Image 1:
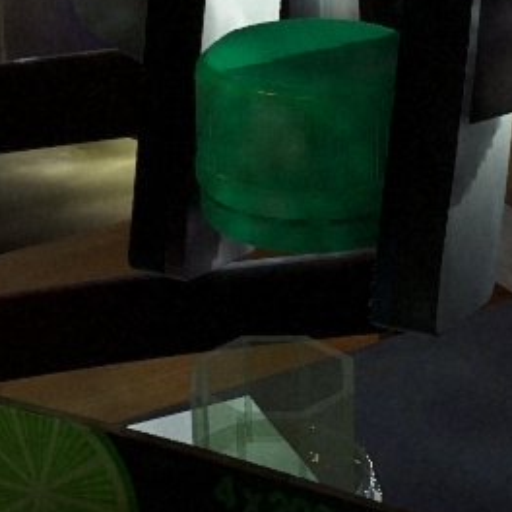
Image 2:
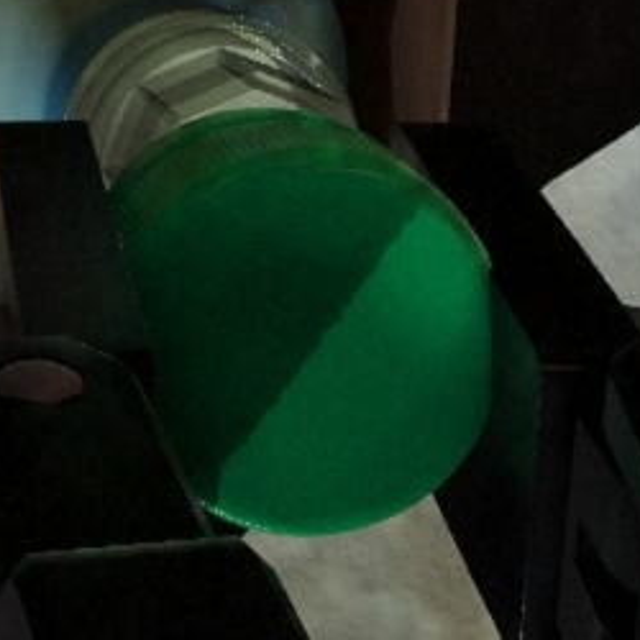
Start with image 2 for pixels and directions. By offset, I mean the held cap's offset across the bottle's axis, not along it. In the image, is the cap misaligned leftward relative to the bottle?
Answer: Yes

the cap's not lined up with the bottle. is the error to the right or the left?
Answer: to the left

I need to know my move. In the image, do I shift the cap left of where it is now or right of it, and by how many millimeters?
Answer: Right of it, 5 mm

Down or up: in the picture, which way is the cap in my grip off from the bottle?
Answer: down

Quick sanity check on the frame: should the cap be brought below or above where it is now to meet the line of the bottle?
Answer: Above
